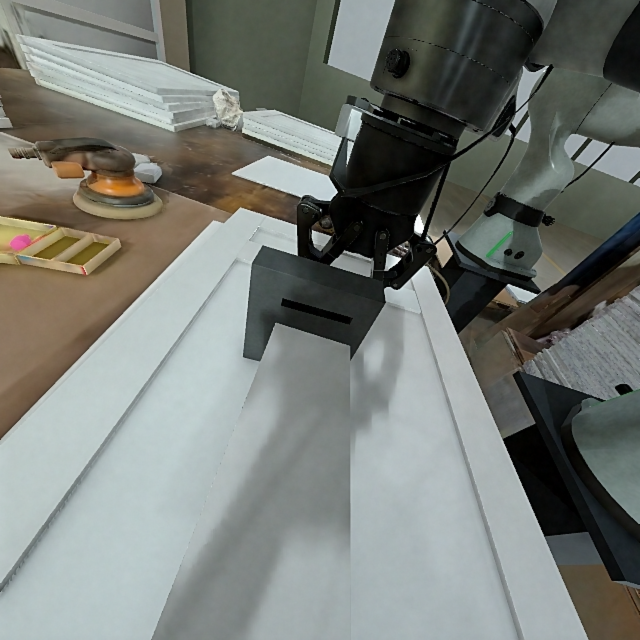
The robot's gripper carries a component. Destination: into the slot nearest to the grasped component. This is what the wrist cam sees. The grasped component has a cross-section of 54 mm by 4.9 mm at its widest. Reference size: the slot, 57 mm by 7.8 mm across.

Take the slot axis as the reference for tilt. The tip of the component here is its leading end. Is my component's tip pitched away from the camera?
Yes.

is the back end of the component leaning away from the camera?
no

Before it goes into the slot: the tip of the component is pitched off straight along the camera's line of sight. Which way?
Away from the lens

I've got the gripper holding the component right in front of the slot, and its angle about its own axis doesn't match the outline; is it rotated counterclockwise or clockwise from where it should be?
It's rotated 2° clockwise from where it should be.

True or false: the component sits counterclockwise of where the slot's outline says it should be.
False.

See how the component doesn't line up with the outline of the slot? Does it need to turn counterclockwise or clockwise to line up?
counterclockwise
